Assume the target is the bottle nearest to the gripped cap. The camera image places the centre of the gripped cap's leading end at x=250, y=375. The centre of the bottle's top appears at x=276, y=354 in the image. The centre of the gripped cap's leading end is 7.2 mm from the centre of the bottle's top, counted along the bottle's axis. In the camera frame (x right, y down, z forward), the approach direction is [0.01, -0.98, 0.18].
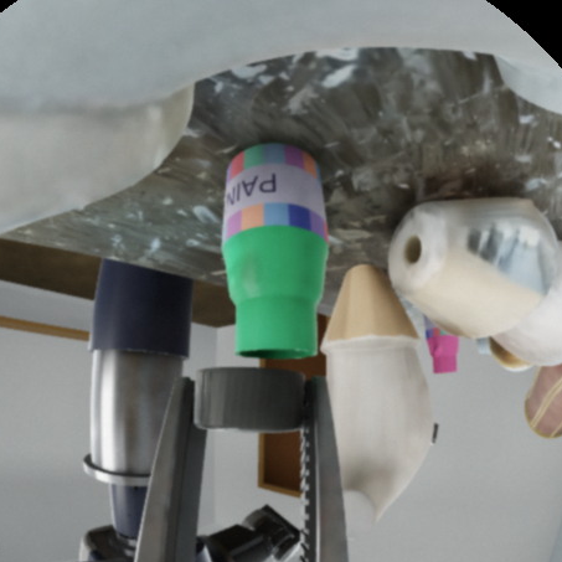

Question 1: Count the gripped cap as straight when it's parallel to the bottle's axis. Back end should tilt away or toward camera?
away
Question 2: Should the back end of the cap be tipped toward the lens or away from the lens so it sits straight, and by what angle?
Away from the lens, 4.4°
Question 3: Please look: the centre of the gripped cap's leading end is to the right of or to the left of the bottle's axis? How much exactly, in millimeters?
9 mm left
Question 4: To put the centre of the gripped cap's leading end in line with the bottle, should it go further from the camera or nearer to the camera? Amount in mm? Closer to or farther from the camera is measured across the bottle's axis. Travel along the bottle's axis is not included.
Hard to tell from this view: somewhere between 9 mm nearer and 5 mm further. I'd look again from closer, or from another side.
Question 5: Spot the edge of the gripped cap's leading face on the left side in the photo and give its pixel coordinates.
x=196, y=373
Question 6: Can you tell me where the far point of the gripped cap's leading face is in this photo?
x=252, y=380
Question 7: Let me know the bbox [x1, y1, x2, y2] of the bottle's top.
[235, 348, 317, 358]
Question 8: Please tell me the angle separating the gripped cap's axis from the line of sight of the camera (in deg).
82.9
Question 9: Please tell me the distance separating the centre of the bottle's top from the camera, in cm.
9.6 cm
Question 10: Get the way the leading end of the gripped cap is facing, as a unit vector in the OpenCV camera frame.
[0.03, -0.97, 0.25]
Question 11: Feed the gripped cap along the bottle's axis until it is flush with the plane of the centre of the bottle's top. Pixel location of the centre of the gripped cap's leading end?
x=250, y=353
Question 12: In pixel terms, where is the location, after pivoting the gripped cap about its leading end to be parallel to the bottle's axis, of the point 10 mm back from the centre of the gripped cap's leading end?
x=249, y=405
